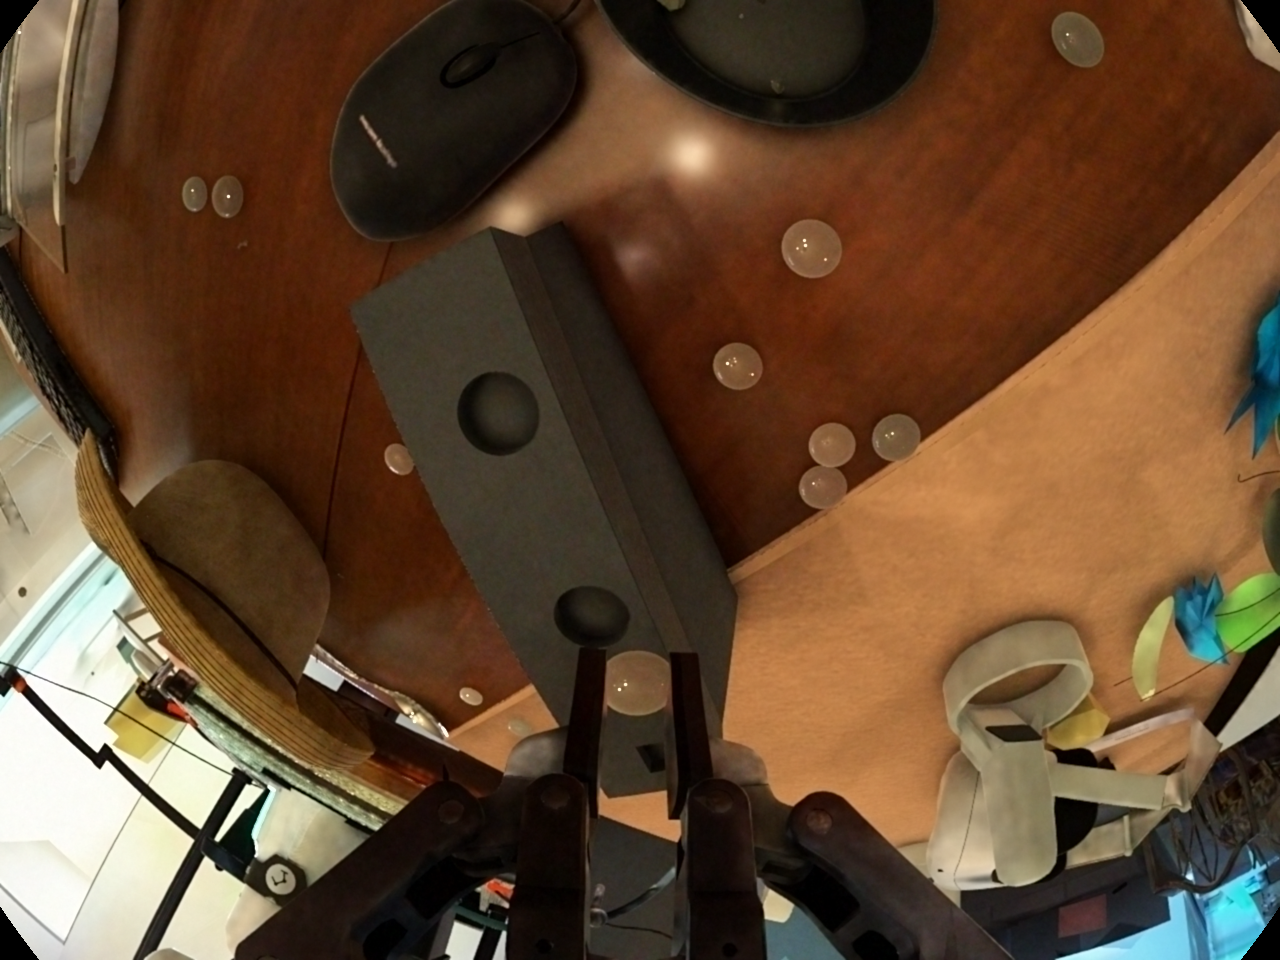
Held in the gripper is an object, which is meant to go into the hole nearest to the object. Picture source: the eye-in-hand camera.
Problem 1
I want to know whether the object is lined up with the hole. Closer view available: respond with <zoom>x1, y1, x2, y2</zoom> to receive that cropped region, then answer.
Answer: <zoom>440, 490, 750, 800</zoom>
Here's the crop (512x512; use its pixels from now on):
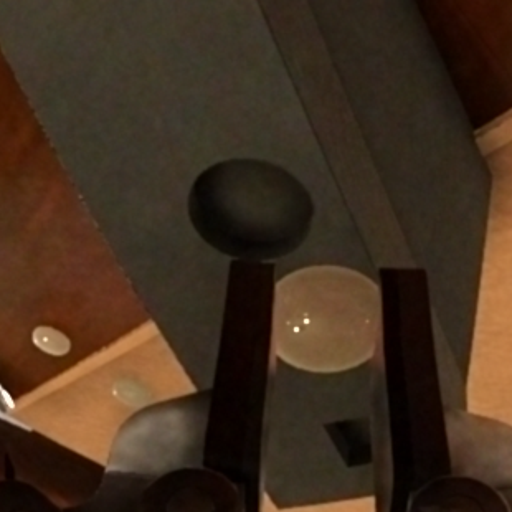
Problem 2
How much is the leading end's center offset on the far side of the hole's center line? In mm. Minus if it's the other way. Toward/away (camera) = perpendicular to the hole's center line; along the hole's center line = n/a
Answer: +0.1
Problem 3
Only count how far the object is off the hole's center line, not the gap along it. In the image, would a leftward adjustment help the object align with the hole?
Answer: Yes
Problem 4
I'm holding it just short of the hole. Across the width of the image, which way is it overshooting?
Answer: To the right.
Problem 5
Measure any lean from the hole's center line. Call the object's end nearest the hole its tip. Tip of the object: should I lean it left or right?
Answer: Right.
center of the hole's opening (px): x=250, y=211
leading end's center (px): x=325, y=302
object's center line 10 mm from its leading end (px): x=324, y=346
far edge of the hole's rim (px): x=241, y=260
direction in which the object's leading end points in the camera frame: [0.01, -0.35, 0.93]
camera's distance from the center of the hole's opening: 15.5 cm
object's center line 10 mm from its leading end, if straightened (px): x=319, y=345
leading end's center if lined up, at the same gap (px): x=229, y=282
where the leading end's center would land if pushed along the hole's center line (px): x=335, y=230
